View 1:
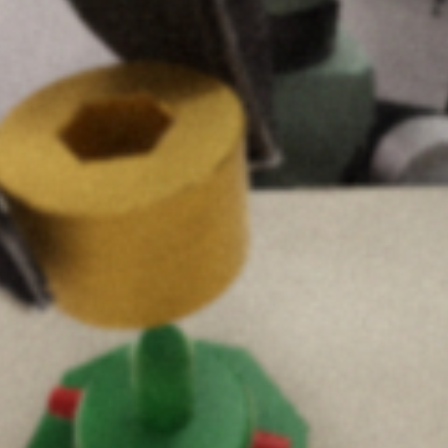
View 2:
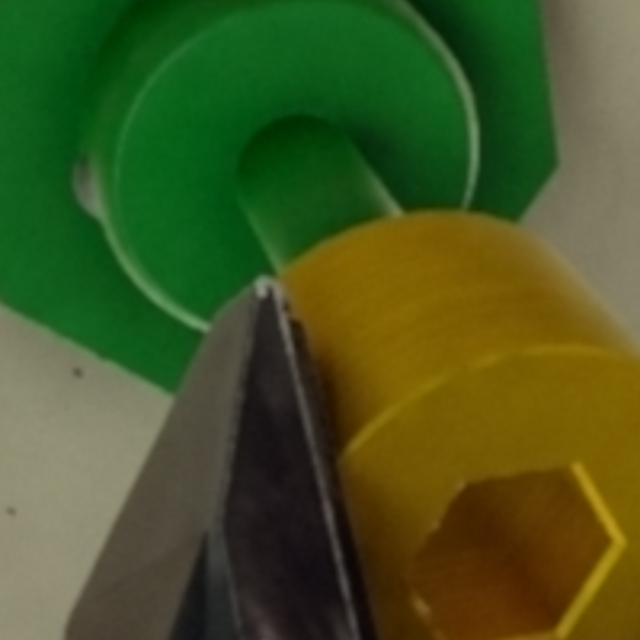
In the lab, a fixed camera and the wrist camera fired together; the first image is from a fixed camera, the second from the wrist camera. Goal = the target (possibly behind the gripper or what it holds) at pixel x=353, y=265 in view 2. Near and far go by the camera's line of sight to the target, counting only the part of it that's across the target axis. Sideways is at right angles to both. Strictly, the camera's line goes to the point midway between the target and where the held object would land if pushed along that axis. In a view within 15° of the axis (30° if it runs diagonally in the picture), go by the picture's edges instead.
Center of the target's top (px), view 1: (161, 339)
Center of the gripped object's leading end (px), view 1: (143, 240)
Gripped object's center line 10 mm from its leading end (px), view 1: (128, 177)
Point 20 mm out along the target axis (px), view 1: (155, 228)
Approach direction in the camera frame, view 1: [-0.02, 0.79, 0.62]
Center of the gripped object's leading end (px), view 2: (404, 408)
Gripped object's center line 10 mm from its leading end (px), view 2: (466, 495)
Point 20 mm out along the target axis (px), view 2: (435, 398)
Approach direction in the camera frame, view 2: [-0.29, -0.37, 0.89]
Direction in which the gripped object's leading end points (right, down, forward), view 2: [-0.37, -0.42, 0.83]
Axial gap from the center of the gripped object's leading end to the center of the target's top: 16.5 mm
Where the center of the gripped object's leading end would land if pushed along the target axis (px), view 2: (339, 298)
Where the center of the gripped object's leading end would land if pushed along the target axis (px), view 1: (149, 329)

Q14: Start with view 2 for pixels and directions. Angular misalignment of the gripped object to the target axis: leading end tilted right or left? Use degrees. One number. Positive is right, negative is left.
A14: -3

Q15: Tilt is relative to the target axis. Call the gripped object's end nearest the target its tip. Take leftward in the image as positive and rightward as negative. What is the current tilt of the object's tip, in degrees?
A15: 3°

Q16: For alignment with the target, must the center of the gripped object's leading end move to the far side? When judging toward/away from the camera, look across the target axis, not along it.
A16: No

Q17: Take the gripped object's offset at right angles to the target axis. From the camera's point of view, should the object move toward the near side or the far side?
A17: Toward the near side.

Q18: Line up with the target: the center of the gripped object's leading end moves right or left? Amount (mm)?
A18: 1.8 mm right

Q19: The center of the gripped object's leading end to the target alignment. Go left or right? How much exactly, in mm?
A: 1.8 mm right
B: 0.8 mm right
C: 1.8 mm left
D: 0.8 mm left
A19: A

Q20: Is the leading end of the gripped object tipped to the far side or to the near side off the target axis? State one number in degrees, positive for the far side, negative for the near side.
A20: -6
